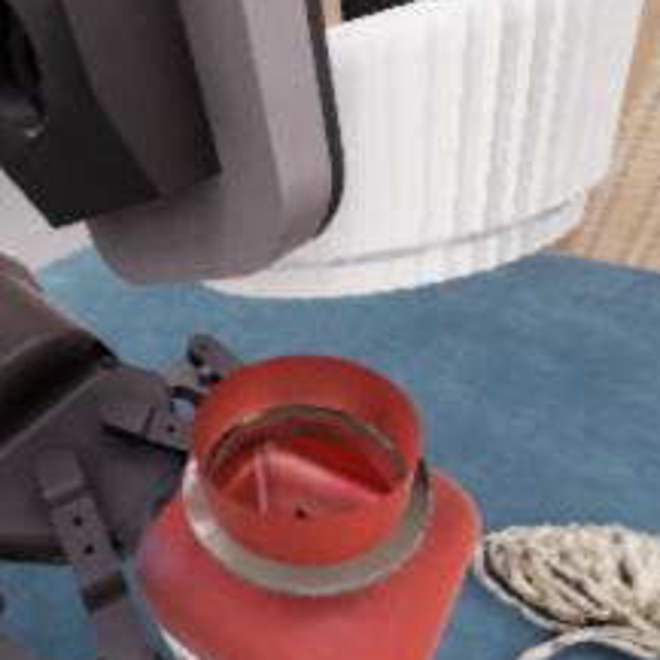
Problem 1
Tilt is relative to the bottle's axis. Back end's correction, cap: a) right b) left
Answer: a

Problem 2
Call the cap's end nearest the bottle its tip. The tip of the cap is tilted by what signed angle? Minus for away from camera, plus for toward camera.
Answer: +10°

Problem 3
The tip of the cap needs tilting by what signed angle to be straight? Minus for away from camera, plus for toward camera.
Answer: -10°

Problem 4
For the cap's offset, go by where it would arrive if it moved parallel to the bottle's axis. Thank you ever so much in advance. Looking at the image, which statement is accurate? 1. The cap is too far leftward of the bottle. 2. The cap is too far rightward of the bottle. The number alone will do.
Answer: 2

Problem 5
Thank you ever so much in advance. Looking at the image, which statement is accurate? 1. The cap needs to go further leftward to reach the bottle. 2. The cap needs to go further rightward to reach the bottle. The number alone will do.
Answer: 1
